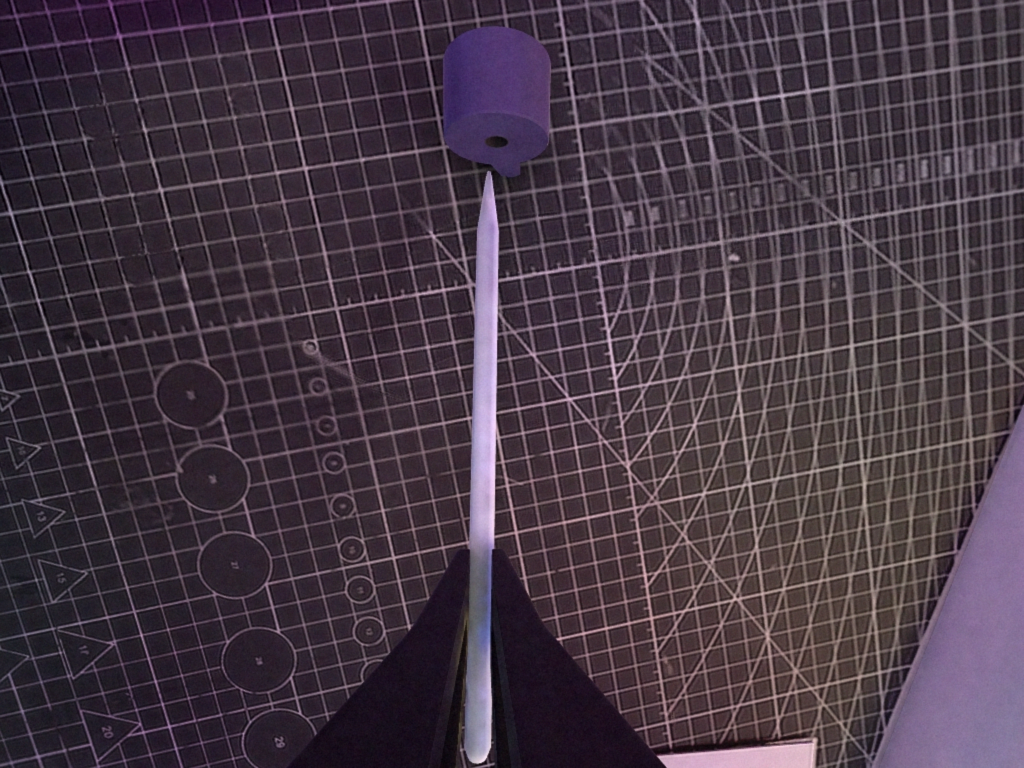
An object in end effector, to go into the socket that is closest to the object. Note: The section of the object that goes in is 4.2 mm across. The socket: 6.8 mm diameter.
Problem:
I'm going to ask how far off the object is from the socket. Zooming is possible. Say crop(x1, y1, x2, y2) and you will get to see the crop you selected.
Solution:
crop(390, 110, 580, 300)
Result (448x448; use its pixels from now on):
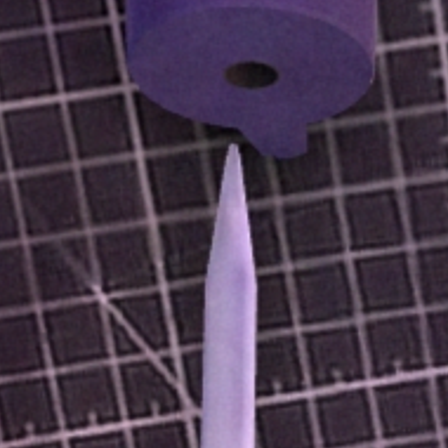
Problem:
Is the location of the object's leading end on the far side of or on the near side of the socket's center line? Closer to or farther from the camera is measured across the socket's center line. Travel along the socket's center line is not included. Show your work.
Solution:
Leading end at [233, 146], socket at [251, 75]
Gap along the axis ≈ 10.4 mm
Pushed straight in, it lands at [234, 58]
Its miss has a component of 16.5 px to the near side
Scale that way ≈ 3.99 px/mm
Offset = 16.5 / 3.99 = 4.1 mm
=> near side
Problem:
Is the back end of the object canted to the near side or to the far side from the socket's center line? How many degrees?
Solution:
14° to the near side
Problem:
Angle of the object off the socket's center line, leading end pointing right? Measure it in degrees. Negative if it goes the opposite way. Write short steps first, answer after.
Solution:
Leading end at [233, 146]
30 mm back along its center line: [229, 372]
If it were straight, that would be at [232, 390]
The difference has a component of 2.2 px left
At about 8.02 px/mm, that's 2.2 / 8.02 = 0.3 mm
Its back end leans asin(0.3 / 30) = 1° that way, so its leading end points right
=> +1
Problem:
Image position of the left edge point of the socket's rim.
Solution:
[225, 74]
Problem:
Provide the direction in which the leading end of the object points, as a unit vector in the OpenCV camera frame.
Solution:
[0.01, -0.99, 0.15]
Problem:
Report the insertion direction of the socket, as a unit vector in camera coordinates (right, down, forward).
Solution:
[0.01, -0.99, -0.10]
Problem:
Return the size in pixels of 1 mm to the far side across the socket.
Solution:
3.9
